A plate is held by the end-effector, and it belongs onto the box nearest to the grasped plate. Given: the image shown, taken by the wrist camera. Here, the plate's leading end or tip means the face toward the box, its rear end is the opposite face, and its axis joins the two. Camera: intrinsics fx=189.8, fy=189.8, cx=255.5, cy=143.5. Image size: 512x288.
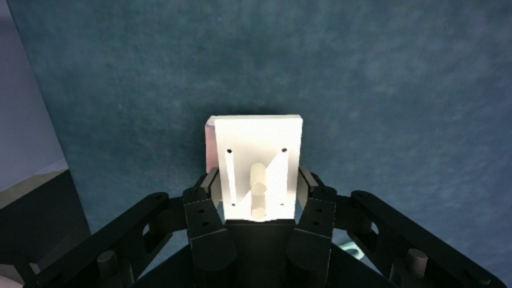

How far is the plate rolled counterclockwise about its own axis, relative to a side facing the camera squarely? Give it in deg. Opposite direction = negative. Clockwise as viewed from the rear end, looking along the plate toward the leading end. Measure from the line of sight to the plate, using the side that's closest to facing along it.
0
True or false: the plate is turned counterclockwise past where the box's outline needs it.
True
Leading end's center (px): (258, 173)
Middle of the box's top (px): (237, 169)
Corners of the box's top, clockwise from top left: (204, 124), (275, 130), (264, 206), (206, 201)
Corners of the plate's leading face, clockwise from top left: (216, 115), (299, 114), (291, 218), (227, 219)
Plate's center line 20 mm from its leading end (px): (259, 189)
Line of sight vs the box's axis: 33°
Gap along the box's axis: 2 mm
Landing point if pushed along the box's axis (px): (258, 172)
